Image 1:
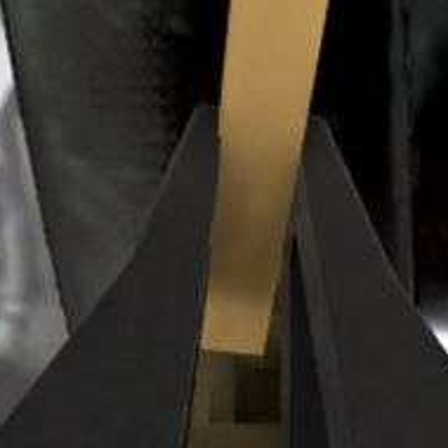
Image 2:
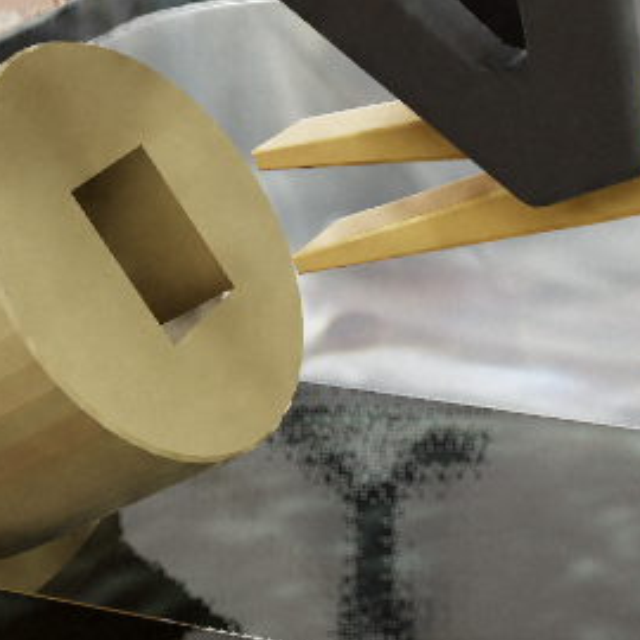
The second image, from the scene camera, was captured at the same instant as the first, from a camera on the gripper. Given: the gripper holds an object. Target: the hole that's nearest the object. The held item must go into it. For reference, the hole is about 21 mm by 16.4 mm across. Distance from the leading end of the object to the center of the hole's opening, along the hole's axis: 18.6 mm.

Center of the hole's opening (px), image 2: (157, 242)

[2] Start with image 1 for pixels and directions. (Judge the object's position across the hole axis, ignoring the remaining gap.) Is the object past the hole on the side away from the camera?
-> Yes

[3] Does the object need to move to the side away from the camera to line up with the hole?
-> No
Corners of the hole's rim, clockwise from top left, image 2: (69, 191), (141, 144), (235, 287), (173, 346)
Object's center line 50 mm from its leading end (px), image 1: (264, 92)
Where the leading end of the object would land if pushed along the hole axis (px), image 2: (181, 260)

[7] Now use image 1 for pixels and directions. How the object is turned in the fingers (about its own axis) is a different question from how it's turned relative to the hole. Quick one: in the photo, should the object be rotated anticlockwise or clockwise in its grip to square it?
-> It should be rotated anticlockwise in its grip.

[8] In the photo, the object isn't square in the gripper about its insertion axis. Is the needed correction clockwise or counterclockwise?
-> Counterclockwise

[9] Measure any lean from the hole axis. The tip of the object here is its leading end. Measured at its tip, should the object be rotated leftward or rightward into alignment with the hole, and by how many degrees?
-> Rightward, 14°

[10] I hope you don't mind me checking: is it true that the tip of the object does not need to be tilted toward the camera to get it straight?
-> Yes

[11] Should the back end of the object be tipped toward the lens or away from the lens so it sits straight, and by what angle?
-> Toward the lens, 9°
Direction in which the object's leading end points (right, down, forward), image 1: [-0.10, 0.80, 0.59]
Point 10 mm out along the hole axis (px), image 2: (219, 207)
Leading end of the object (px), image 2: (299, 196)
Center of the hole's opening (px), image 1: (256, 368)
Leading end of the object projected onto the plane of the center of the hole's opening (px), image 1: (246, 349)
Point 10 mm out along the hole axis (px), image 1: (251, 350)
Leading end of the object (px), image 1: (233, 313)
